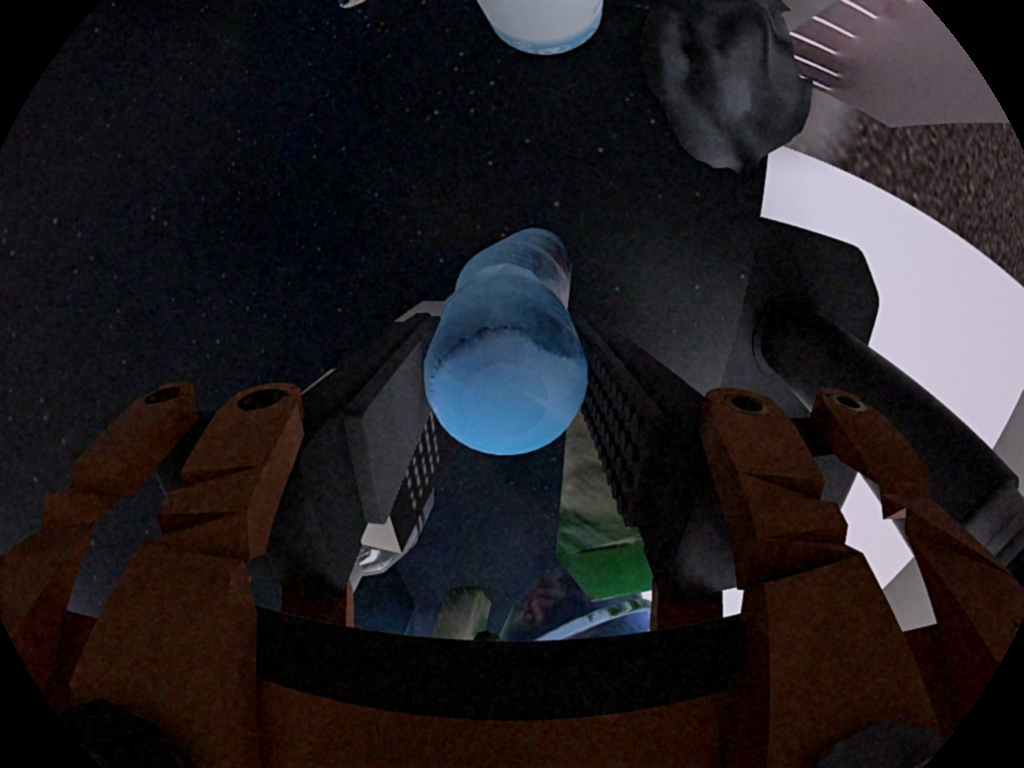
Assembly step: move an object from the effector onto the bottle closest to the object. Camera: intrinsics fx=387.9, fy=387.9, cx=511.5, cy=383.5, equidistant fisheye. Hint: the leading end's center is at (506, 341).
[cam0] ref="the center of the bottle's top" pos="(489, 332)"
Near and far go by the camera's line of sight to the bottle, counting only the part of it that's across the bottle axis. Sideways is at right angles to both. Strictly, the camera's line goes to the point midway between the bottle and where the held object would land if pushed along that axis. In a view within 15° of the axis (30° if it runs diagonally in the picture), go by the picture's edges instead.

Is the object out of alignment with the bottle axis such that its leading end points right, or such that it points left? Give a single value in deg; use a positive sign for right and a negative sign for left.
-10
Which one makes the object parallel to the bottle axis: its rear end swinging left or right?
Left
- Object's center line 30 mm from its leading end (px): (505, 395)
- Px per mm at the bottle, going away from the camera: 3.1
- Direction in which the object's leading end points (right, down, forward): [-0.01, -0.49, 0.87]
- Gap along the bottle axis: 5.8 mm
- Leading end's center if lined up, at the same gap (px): (484, 339)
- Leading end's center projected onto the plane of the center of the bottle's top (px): (509, 334)
